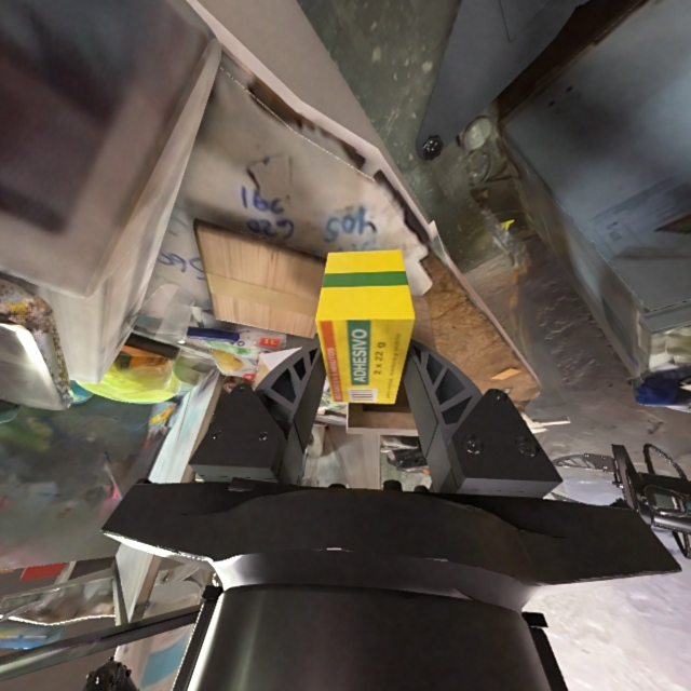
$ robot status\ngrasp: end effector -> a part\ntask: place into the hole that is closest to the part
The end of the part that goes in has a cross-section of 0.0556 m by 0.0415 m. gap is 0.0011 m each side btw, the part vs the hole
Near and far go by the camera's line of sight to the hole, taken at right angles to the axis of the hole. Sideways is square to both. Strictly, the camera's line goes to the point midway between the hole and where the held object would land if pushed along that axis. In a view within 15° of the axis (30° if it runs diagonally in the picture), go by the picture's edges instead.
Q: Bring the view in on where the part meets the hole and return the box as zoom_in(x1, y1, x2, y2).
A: zoom_in(240, 270, 440, 470)
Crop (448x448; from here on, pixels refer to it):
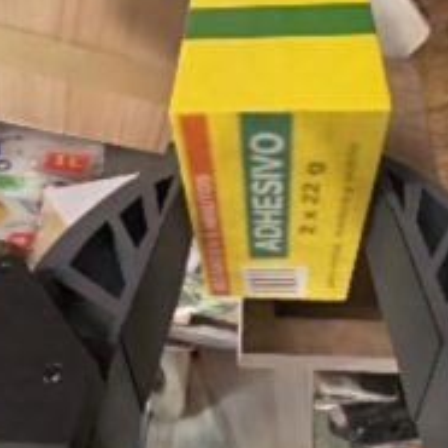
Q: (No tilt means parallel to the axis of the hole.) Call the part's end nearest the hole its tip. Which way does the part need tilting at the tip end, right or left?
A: Left
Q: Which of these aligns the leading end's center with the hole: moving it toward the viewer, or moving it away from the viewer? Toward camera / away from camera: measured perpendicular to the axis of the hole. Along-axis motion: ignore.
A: away
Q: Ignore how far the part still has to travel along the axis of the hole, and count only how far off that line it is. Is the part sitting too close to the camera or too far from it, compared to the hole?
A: Too close
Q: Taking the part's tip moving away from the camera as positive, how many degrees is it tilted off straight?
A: -6°
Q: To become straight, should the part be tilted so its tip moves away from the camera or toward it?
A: It should be tilted so its tip moves away from the camera.
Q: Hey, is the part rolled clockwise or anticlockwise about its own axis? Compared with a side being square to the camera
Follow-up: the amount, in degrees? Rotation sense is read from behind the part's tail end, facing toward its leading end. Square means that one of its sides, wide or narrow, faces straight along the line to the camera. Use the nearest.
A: clockwise, 1°
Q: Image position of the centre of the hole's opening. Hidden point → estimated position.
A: [332, 239]
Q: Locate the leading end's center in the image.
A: [276, 222]
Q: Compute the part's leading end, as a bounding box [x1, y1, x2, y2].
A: [208, 158, 345, 301]
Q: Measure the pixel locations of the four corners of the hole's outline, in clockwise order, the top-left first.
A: [272, 168], [382, 173], [403, 322], [274, 317]
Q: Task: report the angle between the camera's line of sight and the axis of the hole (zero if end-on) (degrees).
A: 26°
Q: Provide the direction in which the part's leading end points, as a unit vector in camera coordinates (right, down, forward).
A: [0.07, 0.64, 0.76]
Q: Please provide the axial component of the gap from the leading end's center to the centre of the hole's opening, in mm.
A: 16.7 mm
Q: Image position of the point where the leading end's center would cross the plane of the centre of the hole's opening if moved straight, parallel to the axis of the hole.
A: [271, 241]
